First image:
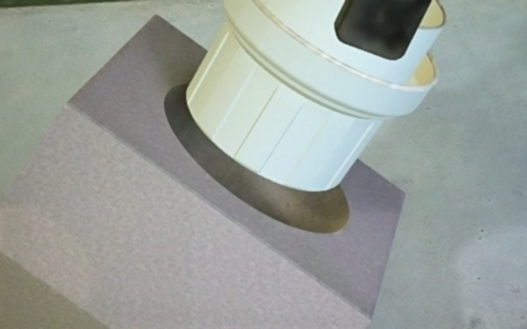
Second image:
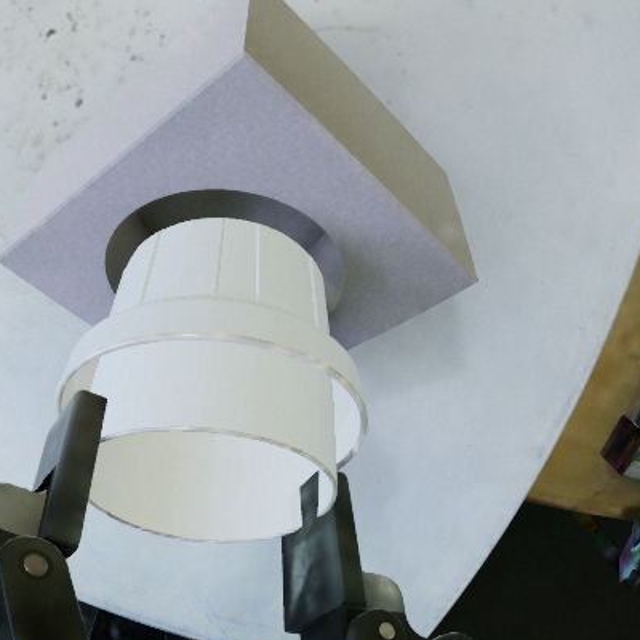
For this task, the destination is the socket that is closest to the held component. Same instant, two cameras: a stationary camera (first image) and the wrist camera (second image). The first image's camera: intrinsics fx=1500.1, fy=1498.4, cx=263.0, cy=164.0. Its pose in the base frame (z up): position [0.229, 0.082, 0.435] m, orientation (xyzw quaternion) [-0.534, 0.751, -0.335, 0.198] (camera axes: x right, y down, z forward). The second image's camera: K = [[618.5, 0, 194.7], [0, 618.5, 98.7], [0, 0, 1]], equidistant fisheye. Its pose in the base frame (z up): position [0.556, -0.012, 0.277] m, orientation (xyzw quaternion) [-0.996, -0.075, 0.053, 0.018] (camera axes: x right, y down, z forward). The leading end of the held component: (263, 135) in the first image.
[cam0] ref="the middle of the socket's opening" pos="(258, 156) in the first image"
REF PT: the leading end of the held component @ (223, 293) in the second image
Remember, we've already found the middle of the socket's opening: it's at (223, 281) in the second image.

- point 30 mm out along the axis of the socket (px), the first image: (310, 87)
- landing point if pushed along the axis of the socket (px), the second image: (225, 273)
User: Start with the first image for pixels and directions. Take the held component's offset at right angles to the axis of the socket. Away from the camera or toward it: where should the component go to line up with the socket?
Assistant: Away from it
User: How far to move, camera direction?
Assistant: 2.2 mm away from the camera.
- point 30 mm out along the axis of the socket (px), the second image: (213, 362)
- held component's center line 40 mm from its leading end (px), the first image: (325, 36)
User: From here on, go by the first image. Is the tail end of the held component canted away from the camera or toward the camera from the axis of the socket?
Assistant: toward
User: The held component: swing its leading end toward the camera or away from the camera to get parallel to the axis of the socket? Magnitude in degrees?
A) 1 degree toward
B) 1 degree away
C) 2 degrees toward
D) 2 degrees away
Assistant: C
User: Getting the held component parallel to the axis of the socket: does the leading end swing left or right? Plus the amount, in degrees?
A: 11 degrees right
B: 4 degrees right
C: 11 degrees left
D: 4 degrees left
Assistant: D
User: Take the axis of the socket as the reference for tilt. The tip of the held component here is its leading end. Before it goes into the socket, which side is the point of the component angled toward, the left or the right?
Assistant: It's angled toward the right.
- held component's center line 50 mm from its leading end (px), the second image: (208, 441)
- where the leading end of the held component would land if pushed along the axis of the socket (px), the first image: (250, 153)
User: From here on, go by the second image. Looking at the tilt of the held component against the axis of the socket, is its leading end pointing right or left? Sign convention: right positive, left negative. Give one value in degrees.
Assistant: -1
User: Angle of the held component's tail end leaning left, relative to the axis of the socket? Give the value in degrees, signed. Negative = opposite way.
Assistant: -1
